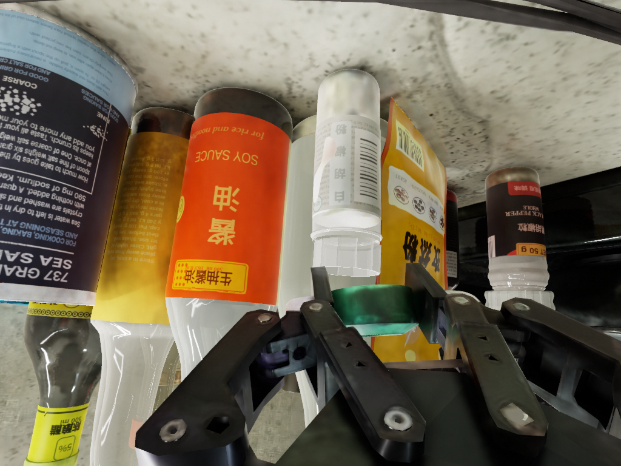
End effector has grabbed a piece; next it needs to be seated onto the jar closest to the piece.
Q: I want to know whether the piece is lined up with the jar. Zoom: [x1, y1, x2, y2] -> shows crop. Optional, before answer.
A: [300, 160, 550, 410]
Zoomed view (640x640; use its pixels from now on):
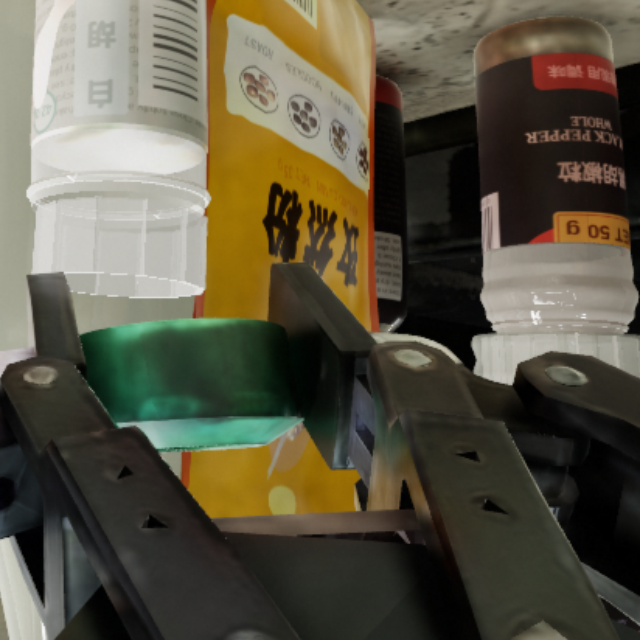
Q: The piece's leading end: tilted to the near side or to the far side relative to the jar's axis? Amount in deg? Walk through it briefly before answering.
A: If it were straight, the piece would be seen about 85° from end-on
It's seen about 82° from end-on
Its tail end leans 85 - 82 = 3° to the near side, so its leading end points to the far side
Final answer: far side, 3°
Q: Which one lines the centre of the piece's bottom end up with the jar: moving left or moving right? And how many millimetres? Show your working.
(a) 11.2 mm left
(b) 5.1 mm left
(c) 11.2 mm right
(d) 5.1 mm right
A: Leading end at [172, 337], jar at [116, 286]
Gap along the axis ≈ 11.1 mm
Pushed straight on, it lands at [174, 277]
Its miss has a component of 57.3 px right
Scale that way ≈ 5.13 px/mm
Offset = 57.3 / 5.13 = 11.2 mm
Final answer: a
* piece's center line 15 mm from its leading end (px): [180, 421]
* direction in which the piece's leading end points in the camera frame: [-0.04, -0.95, 0.32]
